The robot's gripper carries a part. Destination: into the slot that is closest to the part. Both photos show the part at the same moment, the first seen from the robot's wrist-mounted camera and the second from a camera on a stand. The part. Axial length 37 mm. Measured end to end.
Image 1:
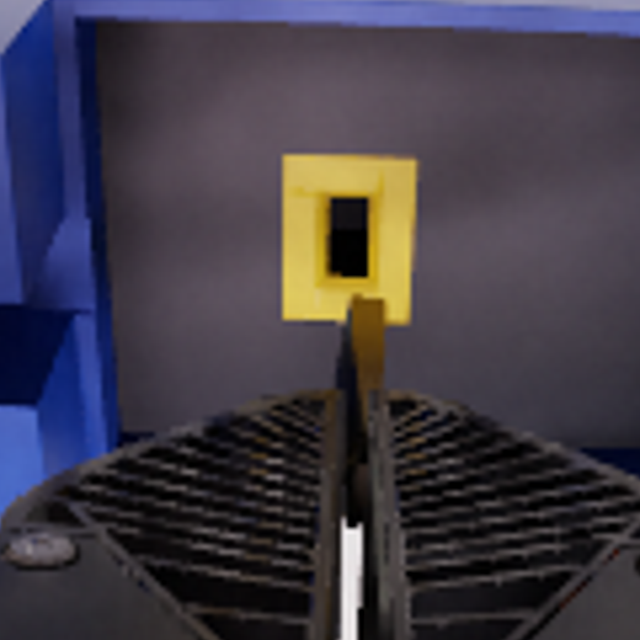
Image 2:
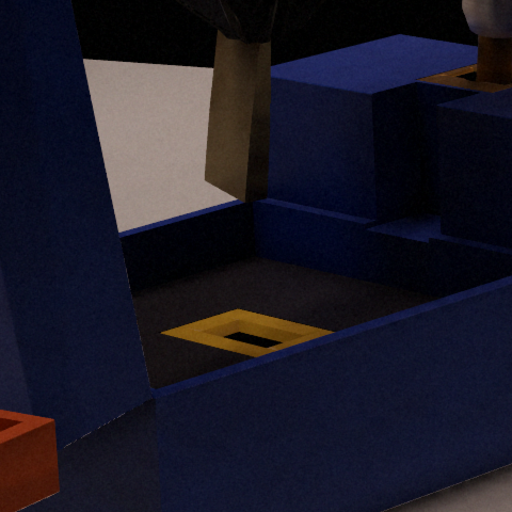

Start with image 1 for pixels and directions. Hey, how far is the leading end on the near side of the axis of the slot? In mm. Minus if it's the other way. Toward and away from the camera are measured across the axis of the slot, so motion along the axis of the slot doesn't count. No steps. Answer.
0
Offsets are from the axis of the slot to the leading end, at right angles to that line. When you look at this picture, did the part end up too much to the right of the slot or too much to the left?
right
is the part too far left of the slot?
no
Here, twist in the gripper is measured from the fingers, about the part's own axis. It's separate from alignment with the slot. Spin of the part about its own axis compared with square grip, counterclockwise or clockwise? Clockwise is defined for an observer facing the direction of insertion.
clockwise
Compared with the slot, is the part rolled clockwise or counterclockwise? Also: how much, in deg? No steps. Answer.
clockwise, 8°
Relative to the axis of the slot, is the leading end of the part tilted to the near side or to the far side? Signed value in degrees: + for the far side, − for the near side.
9
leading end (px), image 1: (360, 339)
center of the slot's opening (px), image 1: (348, 242)
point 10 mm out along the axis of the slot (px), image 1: (346, 278)
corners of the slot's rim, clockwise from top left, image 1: (321, 193), (378, 195), (373, 288), (318, 286)
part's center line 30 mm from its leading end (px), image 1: (360, 459)
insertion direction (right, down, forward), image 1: [0.04, -0.42, 0.91]
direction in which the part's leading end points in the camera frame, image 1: [0.03, -0.27, 0.96]
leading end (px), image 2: (235, 189)
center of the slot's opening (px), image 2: (252, 333)
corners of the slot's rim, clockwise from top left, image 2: (204, 331), (239, 320), (300, 335), (266, 346)
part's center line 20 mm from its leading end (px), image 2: (242, 72)
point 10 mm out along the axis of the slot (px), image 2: (249, 274)
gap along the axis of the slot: 25 mm
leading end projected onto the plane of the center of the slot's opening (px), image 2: (243, 336)
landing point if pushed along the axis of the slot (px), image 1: (362, 243)
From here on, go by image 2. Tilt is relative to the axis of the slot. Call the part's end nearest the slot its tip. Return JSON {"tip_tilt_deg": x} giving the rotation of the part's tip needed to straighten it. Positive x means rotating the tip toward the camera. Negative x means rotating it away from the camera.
{"tip_tilt_deg": 7}
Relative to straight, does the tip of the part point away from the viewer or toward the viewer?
away
